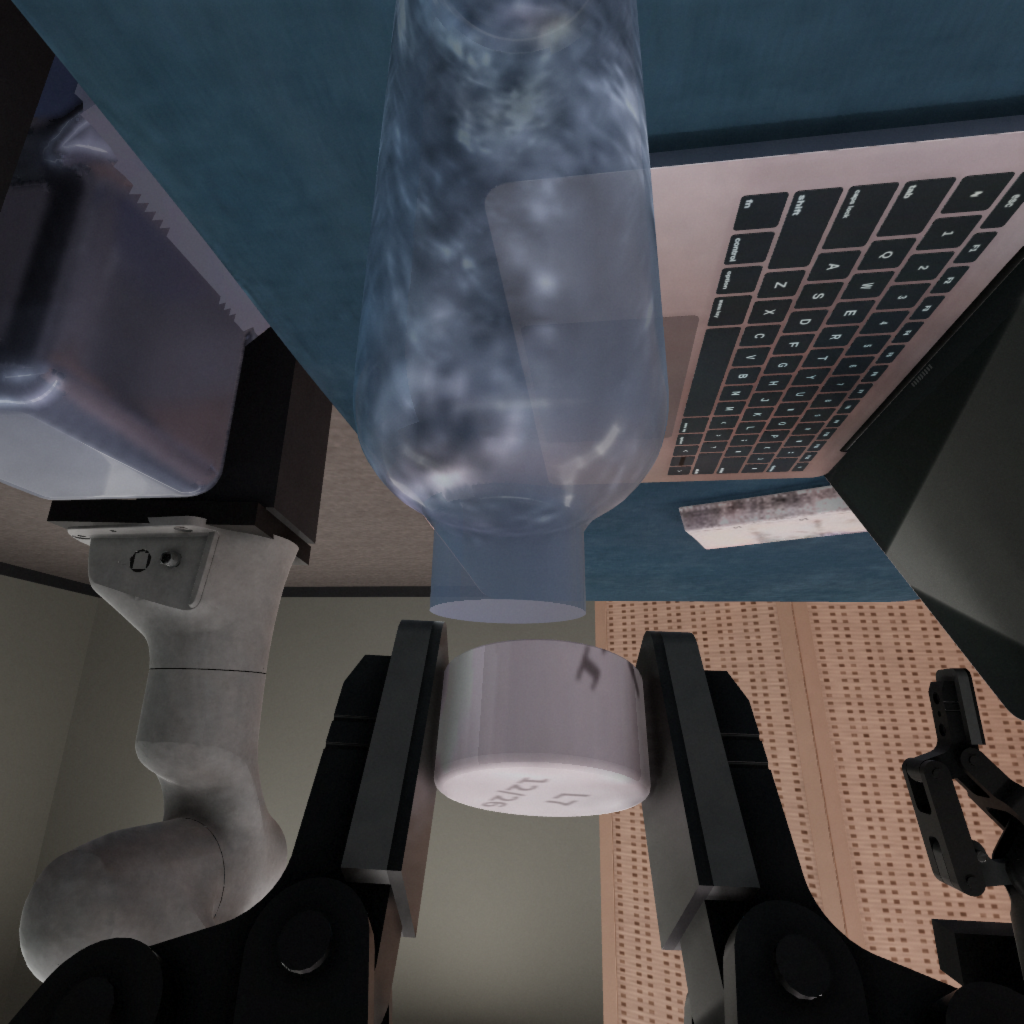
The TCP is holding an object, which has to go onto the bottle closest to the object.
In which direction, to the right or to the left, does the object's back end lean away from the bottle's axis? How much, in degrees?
left, 1 deg

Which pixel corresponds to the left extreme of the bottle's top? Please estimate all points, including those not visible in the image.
(429, 611)

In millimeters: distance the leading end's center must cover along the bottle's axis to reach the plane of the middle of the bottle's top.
10.9 mm

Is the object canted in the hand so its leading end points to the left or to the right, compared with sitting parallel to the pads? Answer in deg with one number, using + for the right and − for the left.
0

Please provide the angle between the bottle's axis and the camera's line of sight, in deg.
81 deg

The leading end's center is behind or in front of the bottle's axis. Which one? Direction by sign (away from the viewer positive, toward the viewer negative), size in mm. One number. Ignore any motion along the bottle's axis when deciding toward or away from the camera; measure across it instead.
1.4

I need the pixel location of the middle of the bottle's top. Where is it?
(507, 612)

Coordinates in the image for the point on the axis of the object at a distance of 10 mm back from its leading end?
(541, 744)

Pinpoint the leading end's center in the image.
(542, 681)

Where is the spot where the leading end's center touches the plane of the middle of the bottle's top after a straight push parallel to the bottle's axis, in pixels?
(542, 614)

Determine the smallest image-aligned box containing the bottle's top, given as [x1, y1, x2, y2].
[430, 599, 585, 623]

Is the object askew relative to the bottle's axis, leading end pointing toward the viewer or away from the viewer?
away

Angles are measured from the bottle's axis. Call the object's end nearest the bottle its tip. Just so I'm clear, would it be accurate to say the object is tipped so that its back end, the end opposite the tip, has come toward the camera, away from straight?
Yes

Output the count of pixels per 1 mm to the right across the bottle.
6.0

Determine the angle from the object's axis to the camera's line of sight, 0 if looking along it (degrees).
68 deg

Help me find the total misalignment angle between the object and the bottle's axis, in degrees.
19 deg
